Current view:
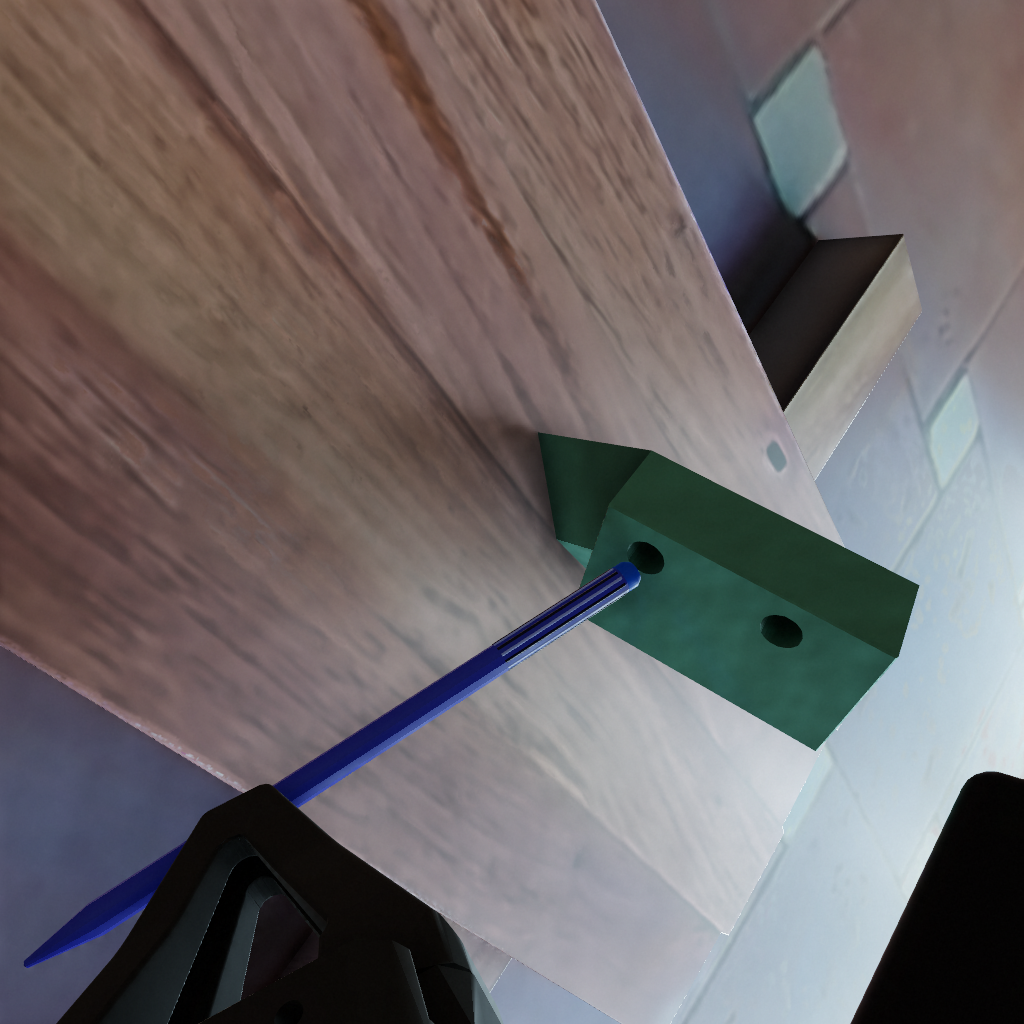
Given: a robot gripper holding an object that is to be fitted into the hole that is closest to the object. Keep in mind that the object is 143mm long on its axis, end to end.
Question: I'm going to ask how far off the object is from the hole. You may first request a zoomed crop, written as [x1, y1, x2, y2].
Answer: [520, 500, 720, 700]
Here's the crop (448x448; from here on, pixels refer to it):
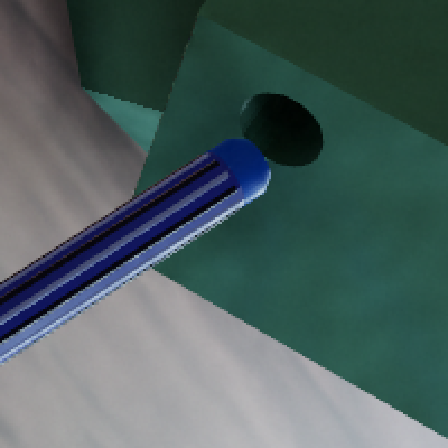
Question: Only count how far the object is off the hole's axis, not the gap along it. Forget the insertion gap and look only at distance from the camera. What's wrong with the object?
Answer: Too far from the camera.
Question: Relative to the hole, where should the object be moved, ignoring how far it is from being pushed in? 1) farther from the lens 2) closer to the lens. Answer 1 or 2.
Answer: 2
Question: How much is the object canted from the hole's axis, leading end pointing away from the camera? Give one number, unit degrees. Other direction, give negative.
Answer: -22
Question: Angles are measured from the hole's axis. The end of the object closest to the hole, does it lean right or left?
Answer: It leans right.
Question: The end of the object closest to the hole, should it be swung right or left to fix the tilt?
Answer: It should be swung left.
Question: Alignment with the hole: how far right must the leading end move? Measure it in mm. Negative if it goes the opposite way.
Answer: +0.4
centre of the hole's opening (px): (280, 130)
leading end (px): (255, 159)
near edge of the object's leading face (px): (259, 145)
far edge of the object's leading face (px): (251, 172)
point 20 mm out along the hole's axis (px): (197, 251)
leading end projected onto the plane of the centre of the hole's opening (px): (268, 140)
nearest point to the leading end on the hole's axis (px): (267, 149)
